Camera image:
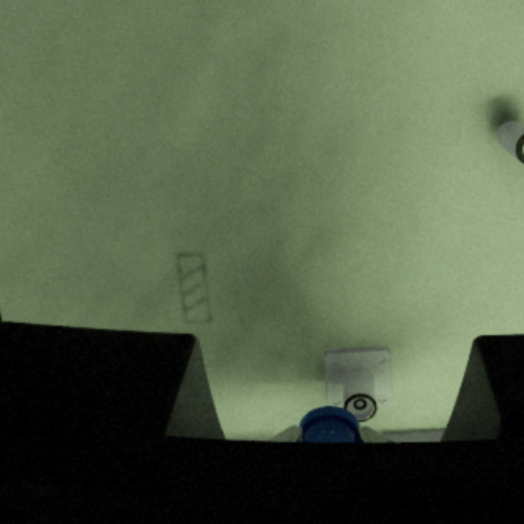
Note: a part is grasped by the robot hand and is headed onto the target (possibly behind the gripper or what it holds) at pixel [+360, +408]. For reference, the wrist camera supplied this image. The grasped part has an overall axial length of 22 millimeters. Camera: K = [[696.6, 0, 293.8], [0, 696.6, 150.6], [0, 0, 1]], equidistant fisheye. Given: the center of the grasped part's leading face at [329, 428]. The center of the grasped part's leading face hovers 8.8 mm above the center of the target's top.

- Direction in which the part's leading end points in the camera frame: [0.05, -0.30, 0.95]
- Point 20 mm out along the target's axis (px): [363, 454]

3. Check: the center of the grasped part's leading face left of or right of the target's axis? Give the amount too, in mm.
Left, 7.7 mm

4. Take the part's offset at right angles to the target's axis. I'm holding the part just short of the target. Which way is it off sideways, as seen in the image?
Left.

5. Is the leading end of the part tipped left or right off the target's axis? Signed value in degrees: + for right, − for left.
0
